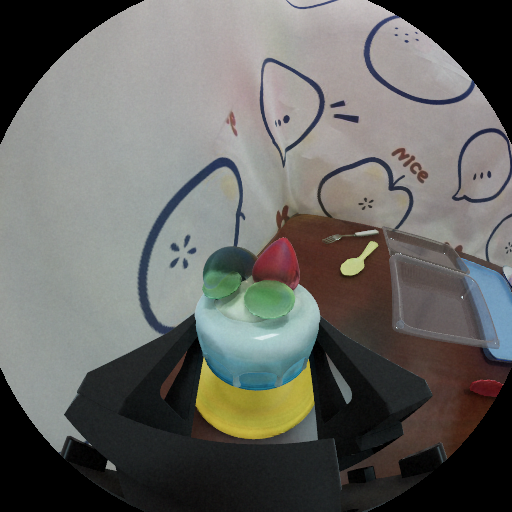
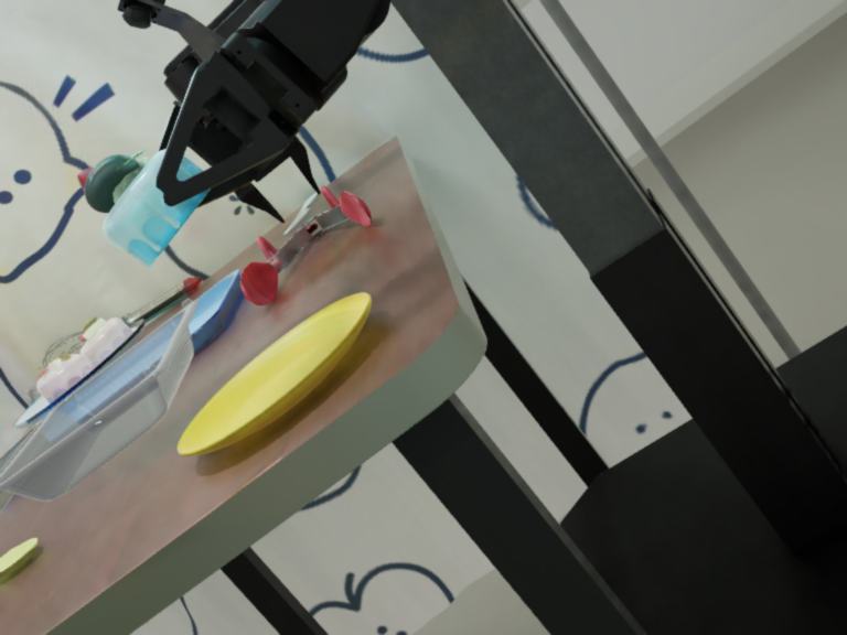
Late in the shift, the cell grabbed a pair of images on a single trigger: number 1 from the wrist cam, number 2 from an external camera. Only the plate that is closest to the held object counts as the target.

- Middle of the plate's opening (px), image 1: (253, 374)
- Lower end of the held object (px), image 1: (256, 344)
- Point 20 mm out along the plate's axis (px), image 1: (252, 367)
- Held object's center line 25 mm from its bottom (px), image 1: (257, 315)
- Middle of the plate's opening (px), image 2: (273, 370)
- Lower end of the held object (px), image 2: (181, 224)
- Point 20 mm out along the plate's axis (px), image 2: (252, 345)
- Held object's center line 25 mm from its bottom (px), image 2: (147, 199)
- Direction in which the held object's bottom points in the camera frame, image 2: [0.77, 0.60, 0.24]
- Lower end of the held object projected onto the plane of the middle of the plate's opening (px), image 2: (288, 352)
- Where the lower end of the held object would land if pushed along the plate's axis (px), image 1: (263, 388)
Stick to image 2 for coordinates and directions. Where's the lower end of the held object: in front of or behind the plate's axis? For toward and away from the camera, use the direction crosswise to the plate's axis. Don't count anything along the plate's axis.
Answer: Behind
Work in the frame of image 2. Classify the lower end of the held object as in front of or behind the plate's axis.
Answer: Behind
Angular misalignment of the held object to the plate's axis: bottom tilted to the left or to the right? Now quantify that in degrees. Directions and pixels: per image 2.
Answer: 13° right
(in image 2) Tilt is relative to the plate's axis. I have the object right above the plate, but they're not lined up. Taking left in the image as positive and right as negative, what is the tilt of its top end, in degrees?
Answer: 13°
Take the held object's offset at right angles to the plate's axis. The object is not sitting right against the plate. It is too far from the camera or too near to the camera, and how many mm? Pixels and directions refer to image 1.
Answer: Too near to the camera, by 18.6 mm.
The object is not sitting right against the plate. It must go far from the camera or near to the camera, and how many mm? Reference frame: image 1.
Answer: Far from the camera, by 18.6 mm.
